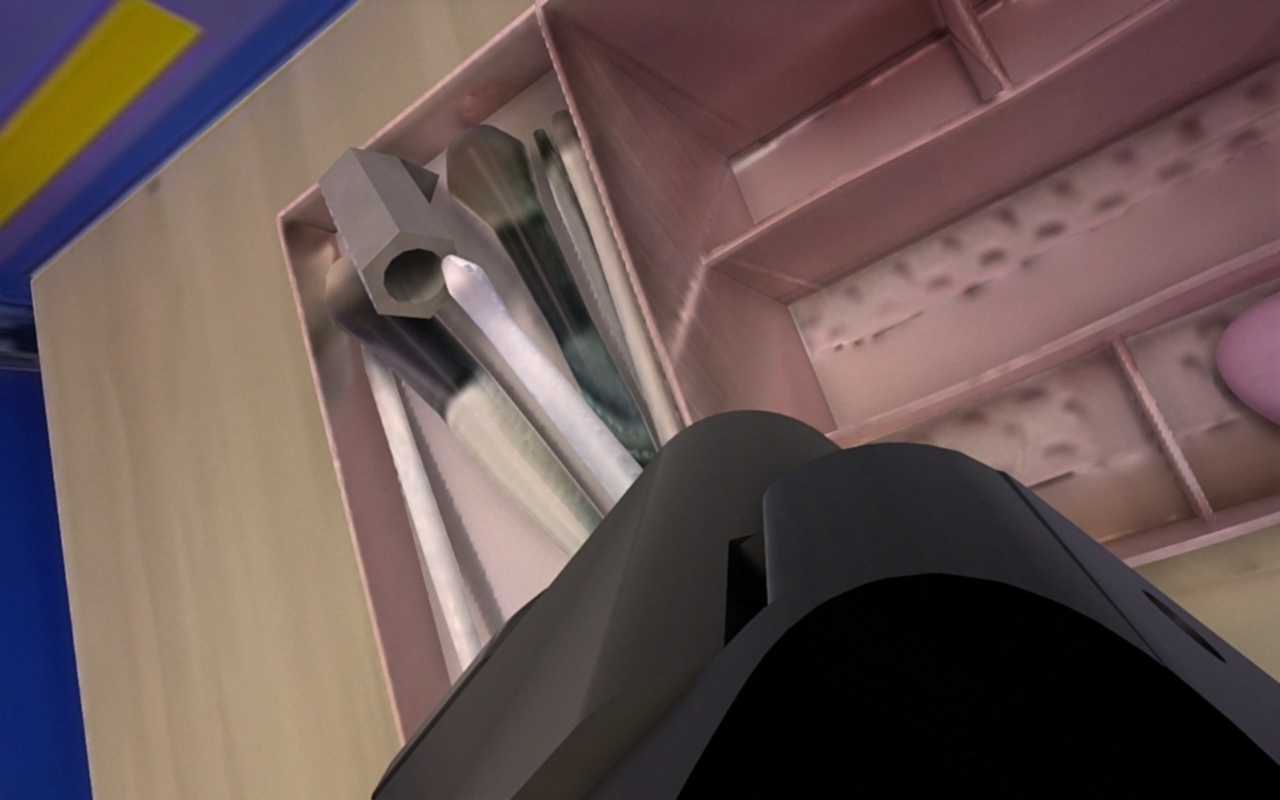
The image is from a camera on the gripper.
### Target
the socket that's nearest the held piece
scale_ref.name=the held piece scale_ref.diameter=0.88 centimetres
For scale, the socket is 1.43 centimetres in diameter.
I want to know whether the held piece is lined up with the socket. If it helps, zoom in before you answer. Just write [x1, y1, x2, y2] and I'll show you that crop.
[310, 120, 510, 320]
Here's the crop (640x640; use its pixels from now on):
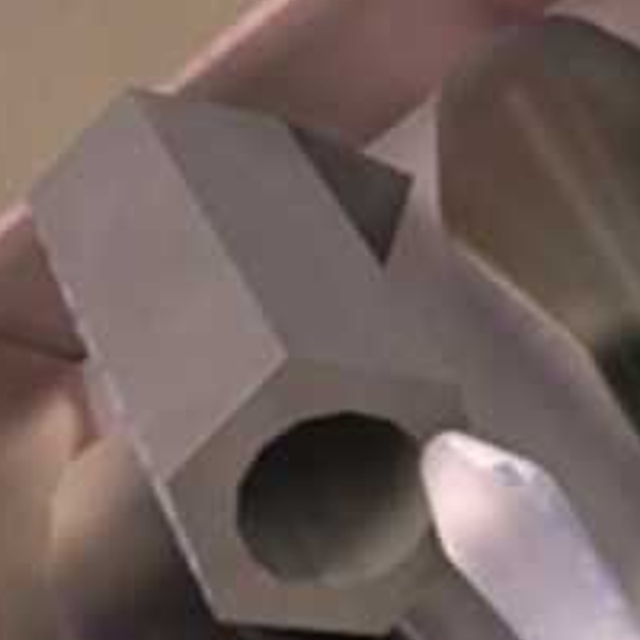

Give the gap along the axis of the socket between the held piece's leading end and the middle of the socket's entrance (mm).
3

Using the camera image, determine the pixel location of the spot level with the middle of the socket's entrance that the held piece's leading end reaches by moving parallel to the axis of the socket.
(432, 434)

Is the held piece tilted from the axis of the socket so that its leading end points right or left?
Left

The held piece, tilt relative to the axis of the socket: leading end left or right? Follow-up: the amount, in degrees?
4.4° left

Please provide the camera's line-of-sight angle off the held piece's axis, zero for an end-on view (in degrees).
42.6

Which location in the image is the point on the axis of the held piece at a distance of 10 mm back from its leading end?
(511, 536)

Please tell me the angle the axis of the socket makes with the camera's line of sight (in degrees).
33.2

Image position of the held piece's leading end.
(446, 455)

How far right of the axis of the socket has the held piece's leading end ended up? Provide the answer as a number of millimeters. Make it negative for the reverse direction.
8

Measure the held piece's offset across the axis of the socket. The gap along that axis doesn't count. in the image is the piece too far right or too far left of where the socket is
too far right

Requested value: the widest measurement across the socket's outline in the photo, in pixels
206

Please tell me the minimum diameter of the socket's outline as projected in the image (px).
172

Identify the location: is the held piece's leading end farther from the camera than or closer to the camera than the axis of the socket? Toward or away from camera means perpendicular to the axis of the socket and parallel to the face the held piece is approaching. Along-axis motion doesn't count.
Closer

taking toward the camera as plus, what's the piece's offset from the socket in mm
+1 mm

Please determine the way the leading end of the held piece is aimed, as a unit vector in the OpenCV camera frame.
[-0.57, -0.64, 0.52]

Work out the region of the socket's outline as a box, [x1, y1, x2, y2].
[235, 412, 436, 588]

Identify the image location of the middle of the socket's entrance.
(337, 502)

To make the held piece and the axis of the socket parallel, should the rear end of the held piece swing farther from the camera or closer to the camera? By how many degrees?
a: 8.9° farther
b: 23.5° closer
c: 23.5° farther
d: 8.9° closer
d
